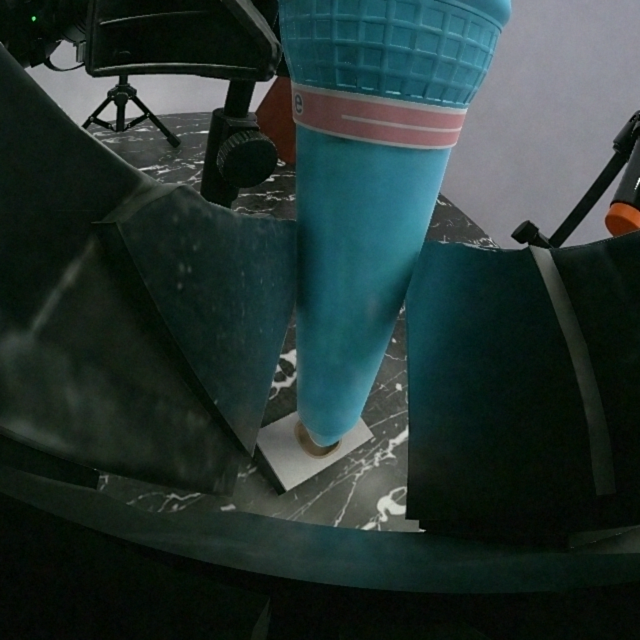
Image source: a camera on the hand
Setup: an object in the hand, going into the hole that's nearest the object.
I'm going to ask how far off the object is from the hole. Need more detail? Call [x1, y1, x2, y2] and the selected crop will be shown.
[280, 390, 420, 530]
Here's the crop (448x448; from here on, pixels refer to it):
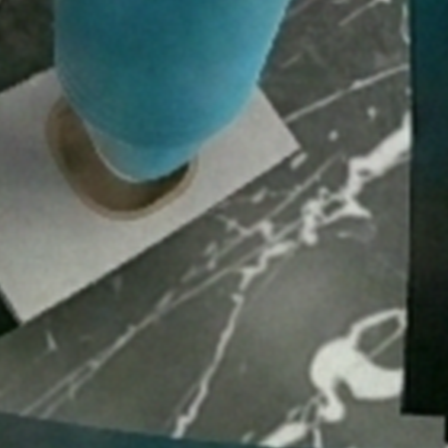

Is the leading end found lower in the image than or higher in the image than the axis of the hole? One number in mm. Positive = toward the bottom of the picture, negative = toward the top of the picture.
3

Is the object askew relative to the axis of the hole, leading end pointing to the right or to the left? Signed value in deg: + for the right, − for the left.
15.3

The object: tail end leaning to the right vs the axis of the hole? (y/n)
no

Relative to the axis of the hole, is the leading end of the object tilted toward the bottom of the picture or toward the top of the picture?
down

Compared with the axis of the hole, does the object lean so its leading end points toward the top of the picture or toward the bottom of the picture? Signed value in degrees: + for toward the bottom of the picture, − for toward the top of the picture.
2.8

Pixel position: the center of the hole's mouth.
(123, 144)

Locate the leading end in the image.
(140, 142)

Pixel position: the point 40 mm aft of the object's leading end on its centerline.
(159, 47)

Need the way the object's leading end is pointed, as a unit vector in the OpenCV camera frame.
[-0.06, 0.67, 0.74]

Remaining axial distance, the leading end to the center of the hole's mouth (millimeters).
10 mm

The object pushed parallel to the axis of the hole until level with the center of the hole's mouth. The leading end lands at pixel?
(123, 158)

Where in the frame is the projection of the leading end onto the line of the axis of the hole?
(140, 128)

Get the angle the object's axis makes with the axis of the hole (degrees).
15.6°
